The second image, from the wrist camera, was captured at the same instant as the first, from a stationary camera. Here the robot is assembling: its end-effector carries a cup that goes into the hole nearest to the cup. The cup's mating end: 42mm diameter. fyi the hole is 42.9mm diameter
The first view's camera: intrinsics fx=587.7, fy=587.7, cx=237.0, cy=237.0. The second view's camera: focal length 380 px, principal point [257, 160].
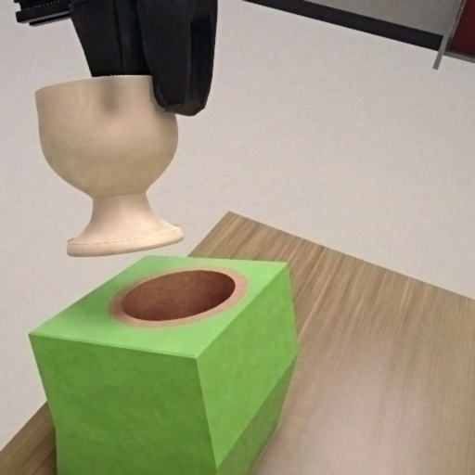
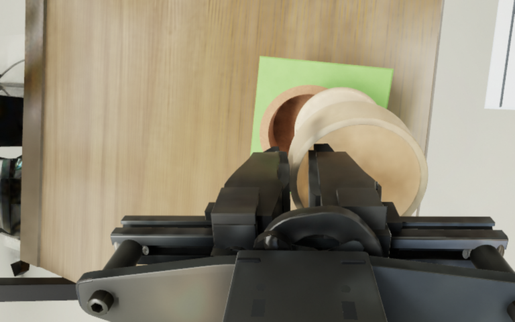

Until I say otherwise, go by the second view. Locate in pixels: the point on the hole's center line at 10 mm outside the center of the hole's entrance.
[307, 137]

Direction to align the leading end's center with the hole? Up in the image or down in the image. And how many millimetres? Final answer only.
5.1 mm down

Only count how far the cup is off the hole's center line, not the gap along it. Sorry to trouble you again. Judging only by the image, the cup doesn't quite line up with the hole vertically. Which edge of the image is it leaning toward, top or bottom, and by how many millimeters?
Top, 5.1 mm

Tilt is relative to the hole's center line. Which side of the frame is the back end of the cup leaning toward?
Right

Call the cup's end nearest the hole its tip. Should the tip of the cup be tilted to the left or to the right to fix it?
The tip should be tilted to the right.

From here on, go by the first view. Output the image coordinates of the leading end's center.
[126, 246]

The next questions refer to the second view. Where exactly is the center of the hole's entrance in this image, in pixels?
[307, 134]

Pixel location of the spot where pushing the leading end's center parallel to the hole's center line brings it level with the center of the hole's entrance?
[335, 125]

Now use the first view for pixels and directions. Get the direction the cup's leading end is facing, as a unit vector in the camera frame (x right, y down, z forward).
[0.12, 0.99, 0.12]

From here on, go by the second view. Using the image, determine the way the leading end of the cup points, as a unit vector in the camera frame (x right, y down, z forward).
[0.08, -0.40, 0.91]

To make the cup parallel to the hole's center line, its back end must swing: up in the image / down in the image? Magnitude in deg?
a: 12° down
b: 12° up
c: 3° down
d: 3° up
b

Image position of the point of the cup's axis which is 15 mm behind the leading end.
[342, 141]

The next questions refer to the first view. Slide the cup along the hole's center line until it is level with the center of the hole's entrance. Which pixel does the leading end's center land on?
[137, 298]

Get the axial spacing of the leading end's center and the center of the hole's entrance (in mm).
21.0

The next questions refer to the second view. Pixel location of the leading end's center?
[338, 130]

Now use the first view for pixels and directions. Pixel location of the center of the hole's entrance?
[178, 293]

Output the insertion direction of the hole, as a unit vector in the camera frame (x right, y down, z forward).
[0.14, 0.94, 0.32]

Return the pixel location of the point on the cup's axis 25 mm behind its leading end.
[116, 177]
